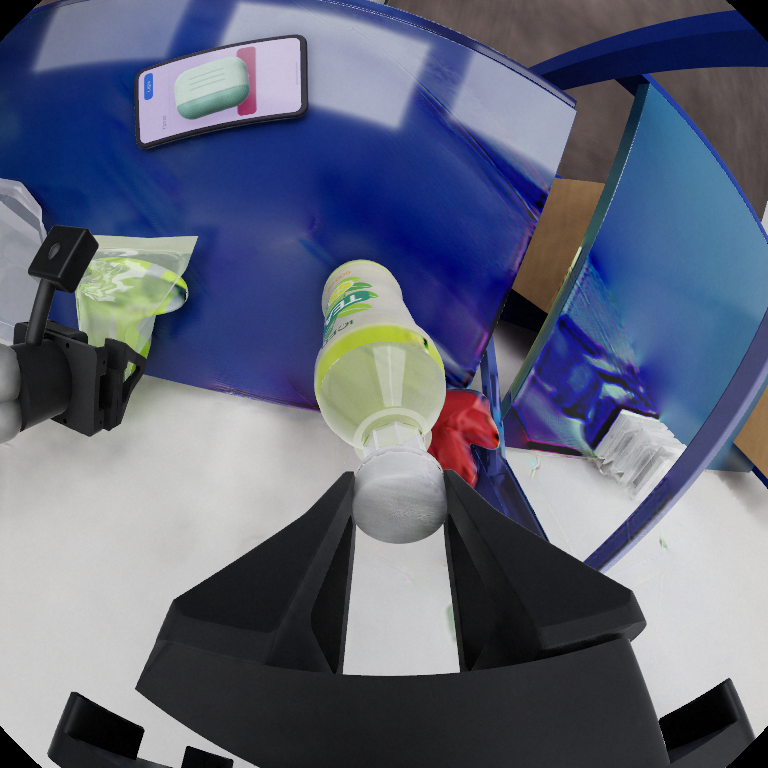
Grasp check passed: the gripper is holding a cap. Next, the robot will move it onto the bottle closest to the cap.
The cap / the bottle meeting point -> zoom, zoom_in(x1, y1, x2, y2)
zoom_in(300, 390, 450, 540)
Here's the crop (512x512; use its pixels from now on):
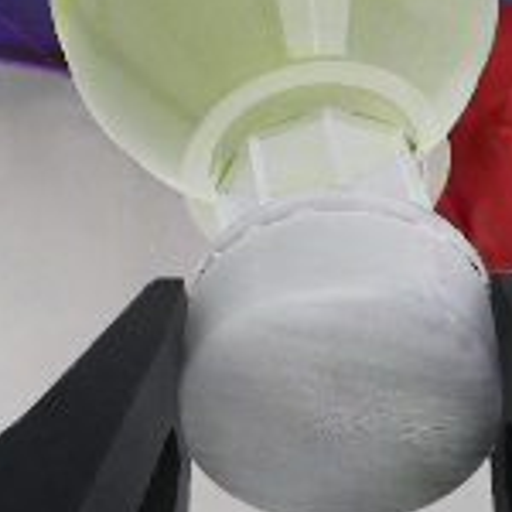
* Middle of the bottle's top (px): (338, 259)
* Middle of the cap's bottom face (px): (339, 315)
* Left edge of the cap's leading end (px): (192, 336)
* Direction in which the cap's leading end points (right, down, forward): [0.03, -0.38, 0.92]
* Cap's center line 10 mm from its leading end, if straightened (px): (357, 391)
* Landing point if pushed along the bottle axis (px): (322, 240)
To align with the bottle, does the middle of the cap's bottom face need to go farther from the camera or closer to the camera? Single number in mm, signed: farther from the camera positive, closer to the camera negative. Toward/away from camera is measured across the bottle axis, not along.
3.6
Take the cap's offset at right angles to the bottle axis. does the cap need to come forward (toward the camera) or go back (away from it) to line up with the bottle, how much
back, 3.6 mm
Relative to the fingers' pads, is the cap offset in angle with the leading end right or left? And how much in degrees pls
1° right
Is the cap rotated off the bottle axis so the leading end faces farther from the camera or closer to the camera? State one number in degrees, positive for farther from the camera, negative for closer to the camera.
11
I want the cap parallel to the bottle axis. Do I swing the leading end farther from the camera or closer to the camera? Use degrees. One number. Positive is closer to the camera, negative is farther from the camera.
11
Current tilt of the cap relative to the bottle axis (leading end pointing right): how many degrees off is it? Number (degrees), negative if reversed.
8
